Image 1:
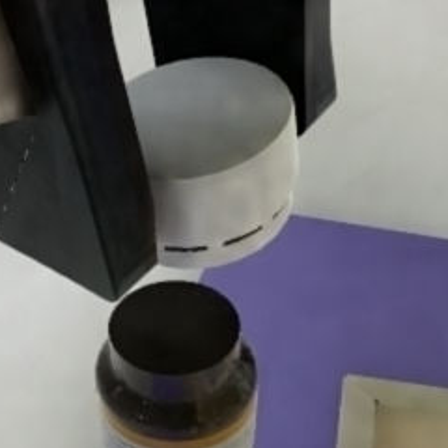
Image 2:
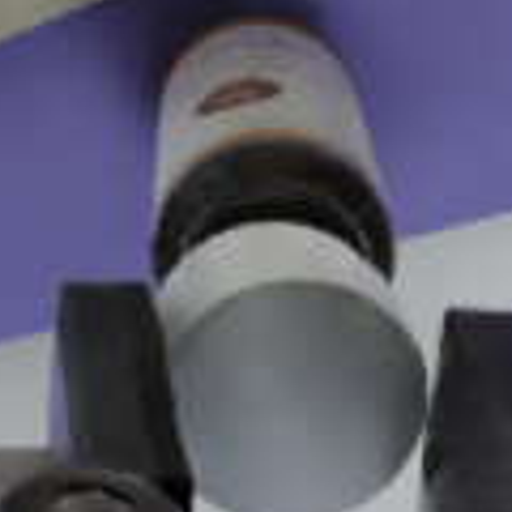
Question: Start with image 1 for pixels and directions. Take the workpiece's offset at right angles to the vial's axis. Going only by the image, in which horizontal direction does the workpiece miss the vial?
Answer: Rightward

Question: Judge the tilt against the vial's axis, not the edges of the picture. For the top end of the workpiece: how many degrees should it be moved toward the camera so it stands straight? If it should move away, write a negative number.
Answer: -4°

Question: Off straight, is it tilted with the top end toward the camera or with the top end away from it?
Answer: Top toward

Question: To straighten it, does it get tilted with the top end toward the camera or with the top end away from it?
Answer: Top away

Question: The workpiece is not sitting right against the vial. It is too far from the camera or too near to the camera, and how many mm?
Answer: Too near to the camera, by 1 mm.

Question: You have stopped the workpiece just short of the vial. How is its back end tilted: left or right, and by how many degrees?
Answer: Left, 5°

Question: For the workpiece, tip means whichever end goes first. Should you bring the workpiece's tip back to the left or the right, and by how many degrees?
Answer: The left, 5°
